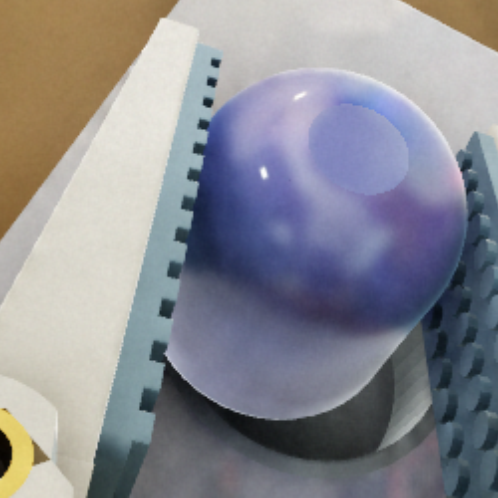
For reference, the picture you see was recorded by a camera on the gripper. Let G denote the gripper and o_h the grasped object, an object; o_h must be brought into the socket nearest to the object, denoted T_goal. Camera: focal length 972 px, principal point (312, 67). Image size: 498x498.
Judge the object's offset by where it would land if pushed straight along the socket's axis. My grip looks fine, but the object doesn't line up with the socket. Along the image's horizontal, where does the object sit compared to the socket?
To the left of it.
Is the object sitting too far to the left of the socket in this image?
Yes
